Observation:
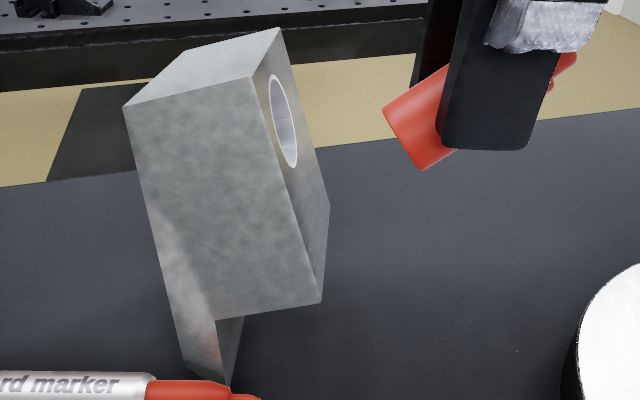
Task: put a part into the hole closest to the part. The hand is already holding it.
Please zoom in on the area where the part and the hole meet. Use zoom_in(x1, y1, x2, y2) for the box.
zoom_in(210, 30, 470, 290)
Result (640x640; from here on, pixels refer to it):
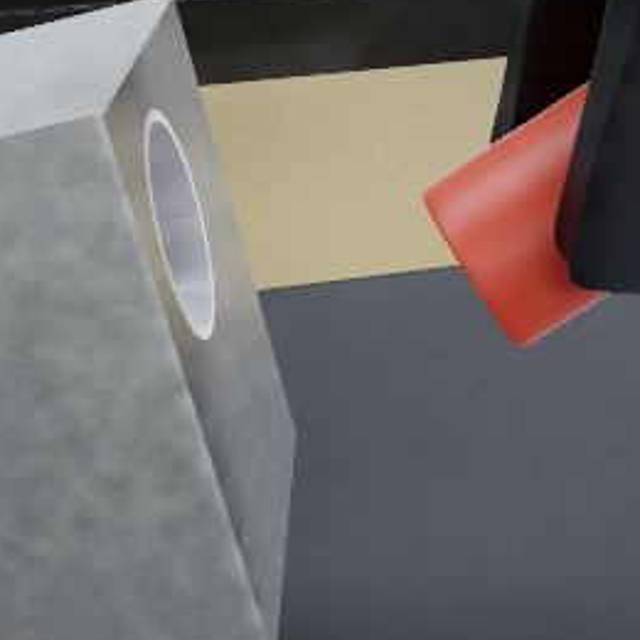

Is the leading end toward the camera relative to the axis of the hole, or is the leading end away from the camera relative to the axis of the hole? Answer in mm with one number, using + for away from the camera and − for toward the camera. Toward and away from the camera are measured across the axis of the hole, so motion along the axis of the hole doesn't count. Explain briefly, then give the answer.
Leading end at (470, 271), hole at (181, 225)
Gap along the axis ≈ 29.9 mm
Pushed straight in, it lands at (190, 329)
Its miss has a component of 13.7 px toward the camera
Scale that way ≈ 1.93 px/mm
Offset = 13.7 / 1.93 = 7.1 mm
Answer: -7.1

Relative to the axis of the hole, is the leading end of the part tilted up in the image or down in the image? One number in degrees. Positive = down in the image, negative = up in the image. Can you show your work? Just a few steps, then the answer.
Leading end at (470, 271)
10 mm back along its center line: (554, 216)
If it were straight, that would be at (568, 250)
The difference has a component of 35.7 px up in the image
At about 9.93 px/mm, that's 35.7 / 9.93 = 3.6 mm
Its tail end leans asin(3.6 / 10) = 21° that way, so its leading end points down in the image
Answer: +21

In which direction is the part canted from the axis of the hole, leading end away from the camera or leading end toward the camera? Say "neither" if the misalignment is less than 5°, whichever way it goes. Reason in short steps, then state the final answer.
If it were straight, the part would be seen about 89° from end-on
It's seen about 87° from end-on
Its tail end leans 89 - 87 = 2° toward the camera, so its leading end points away from the camera
Answer: neither

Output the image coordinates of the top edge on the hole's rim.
(158, 120)

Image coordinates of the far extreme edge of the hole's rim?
(201, 224)

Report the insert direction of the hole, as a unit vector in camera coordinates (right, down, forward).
[-0.97, 0.19, 0.17]

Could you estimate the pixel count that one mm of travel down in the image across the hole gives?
9.2

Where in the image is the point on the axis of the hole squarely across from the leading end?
(449, 165)
